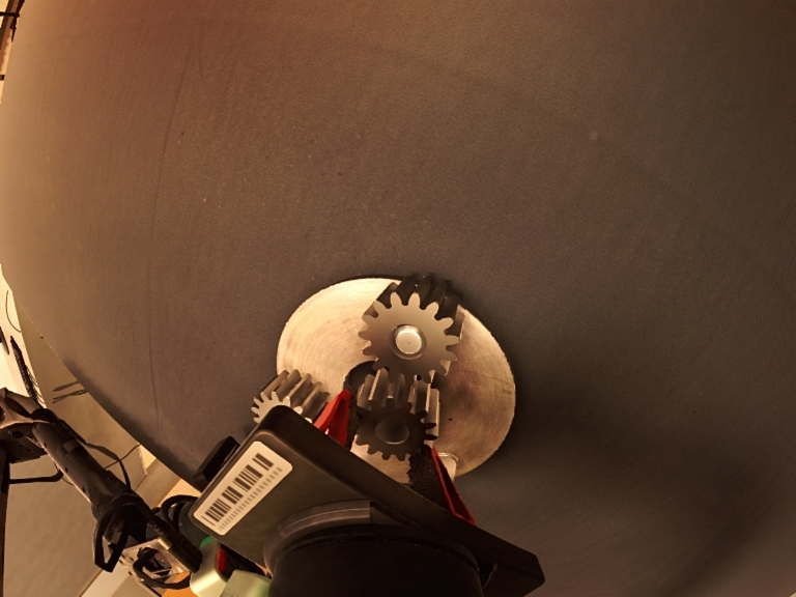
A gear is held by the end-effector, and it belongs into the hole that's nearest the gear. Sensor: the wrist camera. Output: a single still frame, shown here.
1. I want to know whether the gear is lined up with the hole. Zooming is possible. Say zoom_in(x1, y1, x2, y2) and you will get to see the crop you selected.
zoom_in(270, 280, 470, 480)
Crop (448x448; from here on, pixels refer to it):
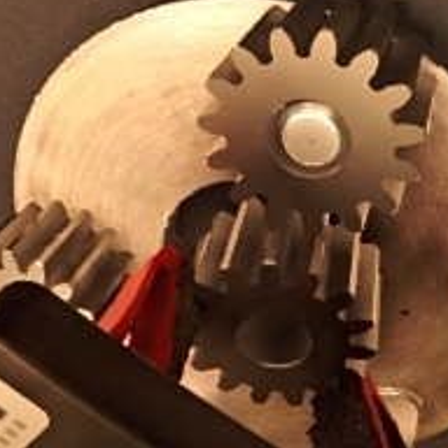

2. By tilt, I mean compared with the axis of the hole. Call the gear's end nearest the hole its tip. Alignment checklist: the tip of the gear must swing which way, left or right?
right

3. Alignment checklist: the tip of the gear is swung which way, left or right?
left

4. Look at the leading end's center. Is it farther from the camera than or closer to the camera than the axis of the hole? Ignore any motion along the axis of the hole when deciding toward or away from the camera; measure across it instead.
closer

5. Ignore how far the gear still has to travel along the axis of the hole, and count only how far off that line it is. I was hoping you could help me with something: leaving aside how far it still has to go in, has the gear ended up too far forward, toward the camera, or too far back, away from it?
forward
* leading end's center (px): x=289, y=266
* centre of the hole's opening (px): x=260, y=270
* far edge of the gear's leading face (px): x=260, y=325
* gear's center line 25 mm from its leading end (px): x=273, y=340
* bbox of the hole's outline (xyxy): [163, 180, 364, 347]
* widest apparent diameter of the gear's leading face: 183 px
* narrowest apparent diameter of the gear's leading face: 139 px
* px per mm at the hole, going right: 4.1
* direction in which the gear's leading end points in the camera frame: [0.13, -0.38, 0.92]
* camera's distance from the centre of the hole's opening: 19.3 cm
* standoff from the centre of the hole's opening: 4.9 mm
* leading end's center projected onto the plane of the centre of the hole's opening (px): x=294, y=254
